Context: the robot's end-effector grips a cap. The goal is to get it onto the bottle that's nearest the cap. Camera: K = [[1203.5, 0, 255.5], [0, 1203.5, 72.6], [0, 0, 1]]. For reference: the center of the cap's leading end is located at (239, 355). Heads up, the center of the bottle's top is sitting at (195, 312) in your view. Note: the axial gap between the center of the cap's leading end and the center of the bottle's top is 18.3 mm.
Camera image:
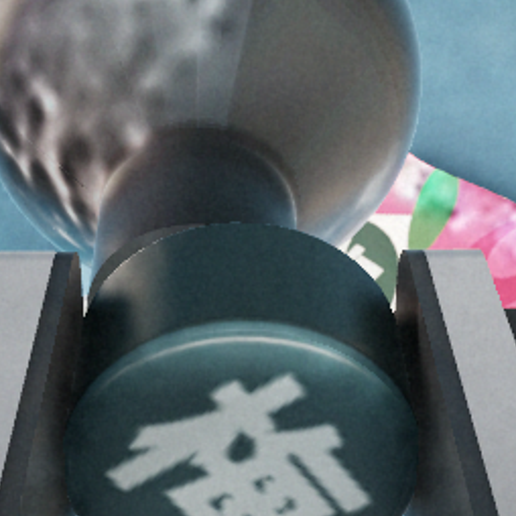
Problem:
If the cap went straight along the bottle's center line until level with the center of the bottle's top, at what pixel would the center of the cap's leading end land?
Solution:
(236, 236)

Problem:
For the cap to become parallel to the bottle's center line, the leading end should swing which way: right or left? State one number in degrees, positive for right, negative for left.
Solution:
0

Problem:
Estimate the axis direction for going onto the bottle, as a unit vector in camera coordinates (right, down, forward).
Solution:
[-0.03, -0.49, 0.87]

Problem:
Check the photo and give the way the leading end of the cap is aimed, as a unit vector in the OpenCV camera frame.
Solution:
[-0.02, -0.44, 0.90]

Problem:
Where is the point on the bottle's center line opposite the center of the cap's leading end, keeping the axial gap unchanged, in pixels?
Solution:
(193, 437)

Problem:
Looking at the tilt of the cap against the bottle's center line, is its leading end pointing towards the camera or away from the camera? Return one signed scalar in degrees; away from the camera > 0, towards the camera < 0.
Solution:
3

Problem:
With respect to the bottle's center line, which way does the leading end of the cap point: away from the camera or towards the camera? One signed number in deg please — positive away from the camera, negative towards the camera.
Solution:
3

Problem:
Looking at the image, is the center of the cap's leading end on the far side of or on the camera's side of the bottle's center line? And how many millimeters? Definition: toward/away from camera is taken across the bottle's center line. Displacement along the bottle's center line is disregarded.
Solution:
Camera's side, 10.4 mm

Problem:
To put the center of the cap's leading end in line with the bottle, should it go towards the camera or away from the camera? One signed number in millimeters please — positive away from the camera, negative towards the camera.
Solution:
10.4

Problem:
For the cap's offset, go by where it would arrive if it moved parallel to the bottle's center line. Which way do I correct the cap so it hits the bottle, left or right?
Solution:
left

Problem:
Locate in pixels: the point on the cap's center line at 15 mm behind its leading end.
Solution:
(241, 475)
